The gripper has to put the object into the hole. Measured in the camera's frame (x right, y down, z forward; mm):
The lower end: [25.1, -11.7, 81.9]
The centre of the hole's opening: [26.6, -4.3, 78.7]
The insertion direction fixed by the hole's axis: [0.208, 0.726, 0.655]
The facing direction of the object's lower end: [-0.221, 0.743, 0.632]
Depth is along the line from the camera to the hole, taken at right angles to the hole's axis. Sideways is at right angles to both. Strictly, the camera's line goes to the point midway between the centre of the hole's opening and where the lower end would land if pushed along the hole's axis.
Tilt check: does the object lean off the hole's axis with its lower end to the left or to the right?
Left
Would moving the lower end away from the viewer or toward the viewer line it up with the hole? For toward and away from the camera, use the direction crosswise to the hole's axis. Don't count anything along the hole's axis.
Toward
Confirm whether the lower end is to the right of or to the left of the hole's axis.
Left
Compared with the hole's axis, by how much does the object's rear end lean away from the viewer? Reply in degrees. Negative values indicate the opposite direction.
7.8
